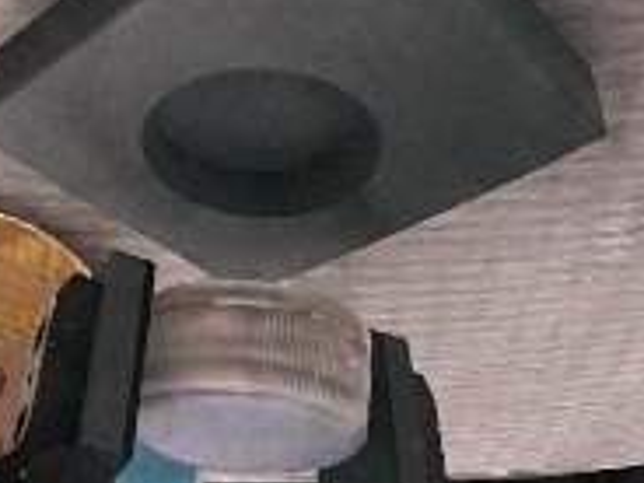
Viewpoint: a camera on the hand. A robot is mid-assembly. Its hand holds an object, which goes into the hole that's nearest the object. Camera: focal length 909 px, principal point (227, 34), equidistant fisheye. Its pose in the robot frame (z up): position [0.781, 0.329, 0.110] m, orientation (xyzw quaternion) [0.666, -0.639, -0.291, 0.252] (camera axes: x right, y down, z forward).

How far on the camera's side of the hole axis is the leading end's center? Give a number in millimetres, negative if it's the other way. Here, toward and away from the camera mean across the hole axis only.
-15

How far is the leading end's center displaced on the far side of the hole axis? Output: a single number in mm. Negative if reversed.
15

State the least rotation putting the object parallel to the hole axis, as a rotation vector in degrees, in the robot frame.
[1, 0, 0]

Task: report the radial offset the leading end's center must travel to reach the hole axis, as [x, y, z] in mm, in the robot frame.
[14.7, -0.3, 0.0]
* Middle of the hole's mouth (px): (261, 151)
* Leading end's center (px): (247, 338)
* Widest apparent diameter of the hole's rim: 242 px
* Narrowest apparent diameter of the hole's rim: 149 px
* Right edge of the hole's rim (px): (382, 156)
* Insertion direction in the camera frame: [0.07, -0.71, 0.70]
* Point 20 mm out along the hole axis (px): (255, 252)
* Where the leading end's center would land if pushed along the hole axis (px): (256, 200)
